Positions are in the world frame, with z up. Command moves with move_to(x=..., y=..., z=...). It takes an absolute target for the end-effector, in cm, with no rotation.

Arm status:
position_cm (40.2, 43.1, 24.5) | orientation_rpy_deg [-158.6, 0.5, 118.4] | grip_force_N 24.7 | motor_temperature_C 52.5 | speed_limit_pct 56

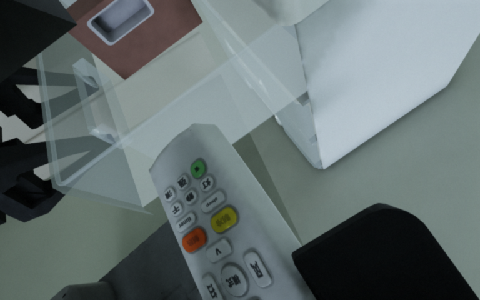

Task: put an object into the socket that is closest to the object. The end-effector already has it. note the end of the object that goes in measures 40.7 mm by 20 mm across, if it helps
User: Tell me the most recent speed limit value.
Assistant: 56%
